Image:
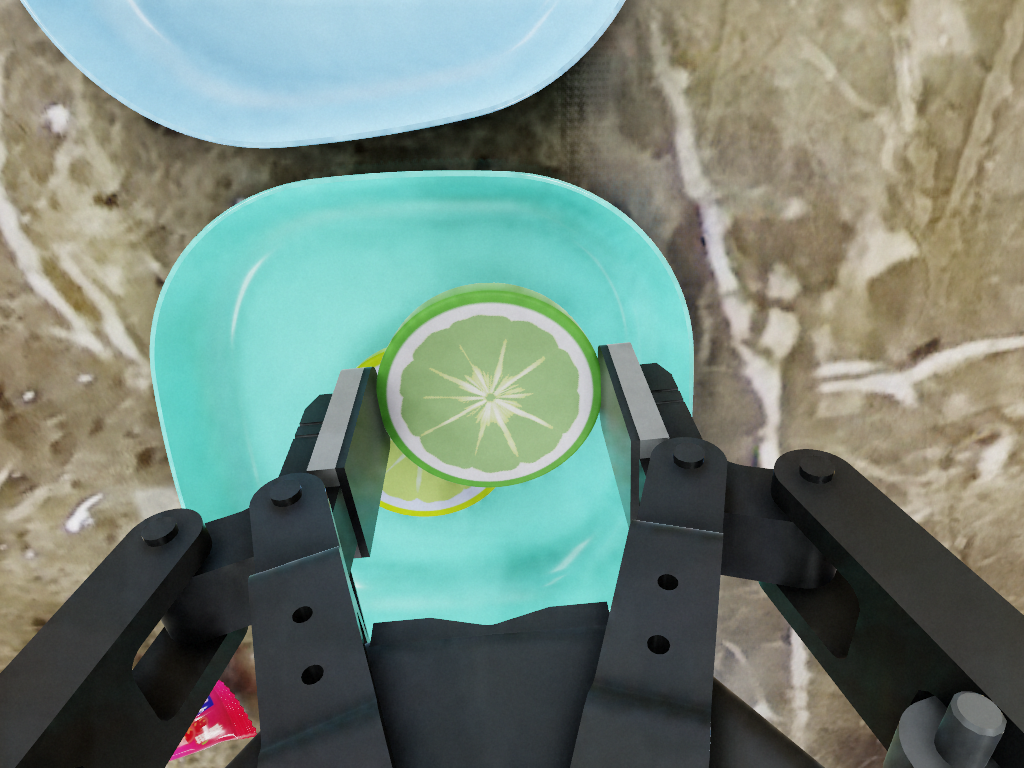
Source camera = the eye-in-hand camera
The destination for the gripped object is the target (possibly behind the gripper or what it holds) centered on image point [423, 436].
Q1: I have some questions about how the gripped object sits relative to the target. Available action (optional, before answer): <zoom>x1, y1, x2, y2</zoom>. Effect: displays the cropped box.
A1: <zoom>270, 120, 840, 690</zoom>
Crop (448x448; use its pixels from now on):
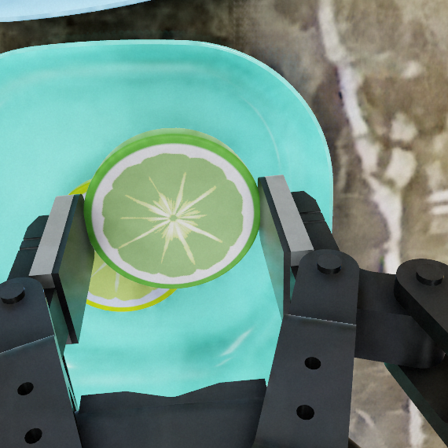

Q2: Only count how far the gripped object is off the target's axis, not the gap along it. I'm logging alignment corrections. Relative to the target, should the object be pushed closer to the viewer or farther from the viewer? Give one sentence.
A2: It should be pushed farther from the viewer.

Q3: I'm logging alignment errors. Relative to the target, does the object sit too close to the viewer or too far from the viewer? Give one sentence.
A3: It sits too close to the viewer.

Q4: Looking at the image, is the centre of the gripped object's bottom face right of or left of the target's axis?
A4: Right

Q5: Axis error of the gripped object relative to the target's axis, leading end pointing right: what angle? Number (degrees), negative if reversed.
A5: 0

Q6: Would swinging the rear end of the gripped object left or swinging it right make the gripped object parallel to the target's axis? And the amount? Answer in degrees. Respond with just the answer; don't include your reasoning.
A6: 0°

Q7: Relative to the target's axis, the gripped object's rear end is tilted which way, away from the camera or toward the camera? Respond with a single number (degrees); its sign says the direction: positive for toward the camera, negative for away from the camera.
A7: -8

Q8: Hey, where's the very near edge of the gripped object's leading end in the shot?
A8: (179, 126)

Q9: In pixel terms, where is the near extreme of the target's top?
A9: (123, 177)

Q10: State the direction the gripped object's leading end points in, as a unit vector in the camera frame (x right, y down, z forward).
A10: [-0.05, -0.49, 0.87]

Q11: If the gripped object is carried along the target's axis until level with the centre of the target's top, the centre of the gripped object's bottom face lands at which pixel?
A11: (171, 182)

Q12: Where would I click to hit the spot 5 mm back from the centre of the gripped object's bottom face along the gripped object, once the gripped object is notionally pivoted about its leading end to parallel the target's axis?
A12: (173, 210)

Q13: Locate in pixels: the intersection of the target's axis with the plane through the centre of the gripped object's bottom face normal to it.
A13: (116, 278)
